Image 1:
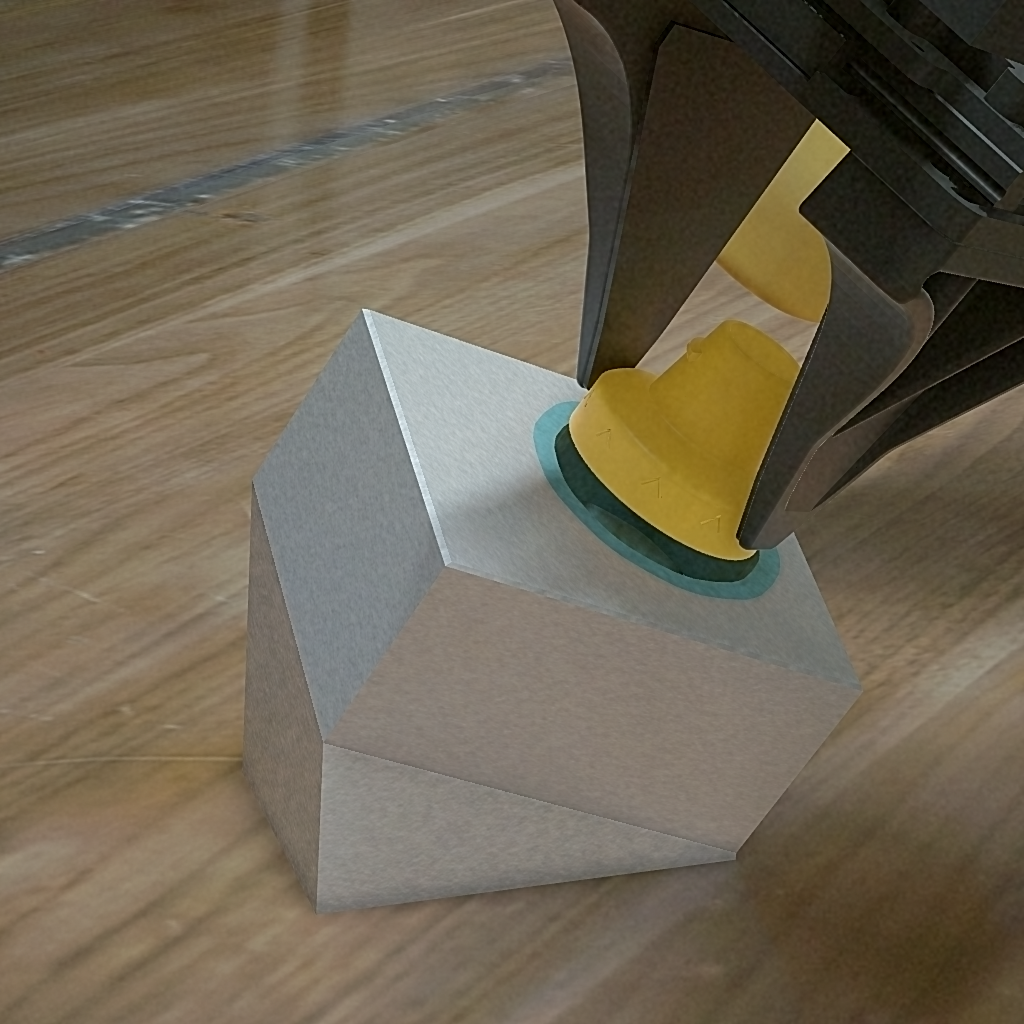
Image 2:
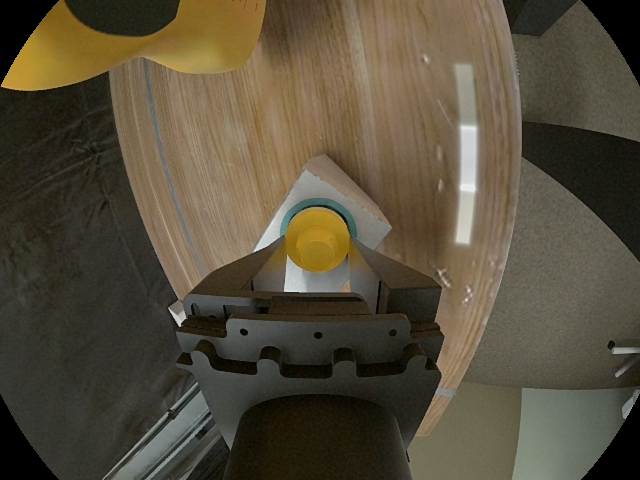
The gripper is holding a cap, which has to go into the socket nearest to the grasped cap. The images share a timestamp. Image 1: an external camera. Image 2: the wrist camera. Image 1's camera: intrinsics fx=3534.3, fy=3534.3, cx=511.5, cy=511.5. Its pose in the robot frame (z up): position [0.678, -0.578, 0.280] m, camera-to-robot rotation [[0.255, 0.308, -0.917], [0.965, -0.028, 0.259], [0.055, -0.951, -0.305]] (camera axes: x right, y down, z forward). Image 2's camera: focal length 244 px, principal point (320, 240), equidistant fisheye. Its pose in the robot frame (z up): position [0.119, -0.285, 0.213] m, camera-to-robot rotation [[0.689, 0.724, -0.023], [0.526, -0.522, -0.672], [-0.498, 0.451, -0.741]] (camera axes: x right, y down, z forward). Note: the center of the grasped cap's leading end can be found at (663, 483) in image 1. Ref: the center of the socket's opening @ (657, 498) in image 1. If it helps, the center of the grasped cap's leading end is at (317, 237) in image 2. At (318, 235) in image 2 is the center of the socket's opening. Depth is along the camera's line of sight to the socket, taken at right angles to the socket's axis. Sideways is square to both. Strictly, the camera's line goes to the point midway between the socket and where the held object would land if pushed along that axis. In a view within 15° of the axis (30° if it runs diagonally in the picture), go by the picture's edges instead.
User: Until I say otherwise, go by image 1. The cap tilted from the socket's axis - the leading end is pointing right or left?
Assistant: Left

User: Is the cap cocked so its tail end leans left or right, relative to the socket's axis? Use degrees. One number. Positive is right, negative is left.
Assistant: 2

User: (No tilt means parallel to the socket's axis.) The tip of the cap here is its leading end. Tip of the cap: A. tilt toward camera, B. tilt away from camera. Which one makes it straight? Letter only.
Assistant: B
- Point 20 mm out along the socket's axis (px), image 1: (717, 415)
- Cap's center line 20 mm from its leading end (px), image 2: (316, 249)
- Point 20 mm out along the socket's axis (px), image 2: (318, 249)
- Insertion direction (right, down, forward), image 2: [-0.01, -0.44, 0.90]
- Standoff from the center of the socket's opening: 3 mm
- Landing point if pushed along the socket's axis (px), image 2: (317, 235)
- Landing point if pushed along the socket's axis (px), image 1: (653, 496)
